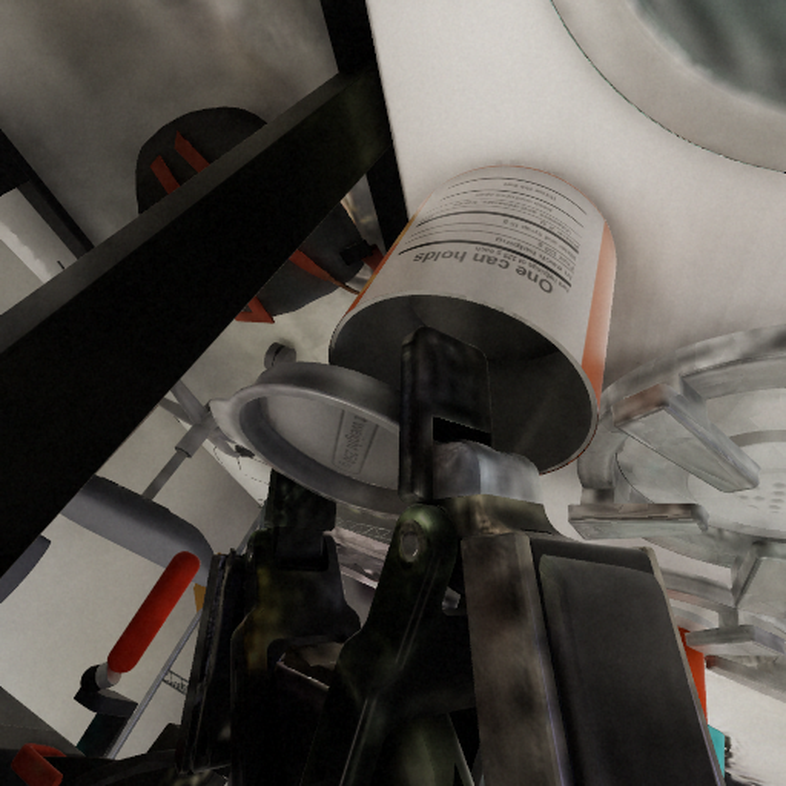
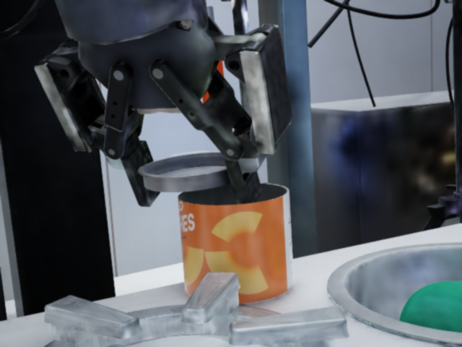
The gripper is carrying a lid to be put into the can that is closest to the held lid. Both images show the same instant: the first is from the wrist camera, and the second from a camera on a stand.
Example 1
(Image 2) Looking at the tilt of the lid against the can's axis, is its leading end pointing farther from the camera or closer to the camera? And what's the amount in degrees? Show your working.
If it were straight, the lid would be seen about 80° from end-on
It's seen about 77° from end-on
Its tail end leans 80 - 77 = 3° closer to the camera, so its leading end points farther from the camera
Final answer: Farther, 3°

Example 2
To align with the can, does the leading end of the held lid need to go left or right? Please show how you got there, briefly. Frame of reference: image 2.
Leading end at (194, 178), can at (233, 193)
Gap along the axis ≈ 6.8 mm
Pushed straight in, it lands at (195, 189)
Its miss has a component of 38.0 px left
Scale that way ≈ 1.69 px/mm
Offset = 38.0 / 1.69 = 22.5 mm
Final answer: Right

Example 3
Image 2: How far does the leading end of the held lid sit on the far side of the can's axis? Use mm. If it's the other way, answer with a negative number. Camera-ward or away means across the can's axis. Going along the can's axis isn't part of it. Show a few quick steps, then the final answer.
Image 2: leading end at (194, 178), can at (233, 193)
Image 1: leading end at (355, 435), can at (450, 402)
Let g be the gap along the axis, d the offset away from image 2's camera, and s the offset to the right in image 2
s ≈ -22.5 mm
In image 2 it looks 10.3 mm out along the axis: 0.98 g + 0.2 d + 0.01 s = 10.3
In image 1 it looks -20.9 mm across the axis (right is positive): -1.0 d + 0.07 s = -20.9
Solving: g = 6.8 mm, d = 19.3 mm
Final answer: 19.3

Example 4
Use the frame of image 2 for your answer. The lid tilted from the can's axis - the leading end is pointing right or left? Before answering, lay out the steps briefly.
Leading end at (194, 178)
10 mm back along its center line: (192, 162)
If it were straight, that would be at (193, 162)
The difference has a component of 0.8 px left
At about 1.67 px/mm, that's 0.8 / 1.67 = 0.5 mm
Its tail end leans asin(0.5 / 10) = 3° that way, so its leading end points right
Final answer: Right
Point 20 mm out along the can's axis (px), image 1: (422, 471)
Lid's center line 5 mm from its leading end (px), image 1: (348, 450)
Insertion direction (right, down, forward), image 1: [0.37, -0.73, 0.58]
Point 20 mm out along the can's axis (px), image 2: (231, 159)
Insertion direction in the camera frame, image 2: [0.06, 0.98, 0.17]
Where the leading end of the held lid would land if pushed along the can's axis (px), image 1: (365, 416)
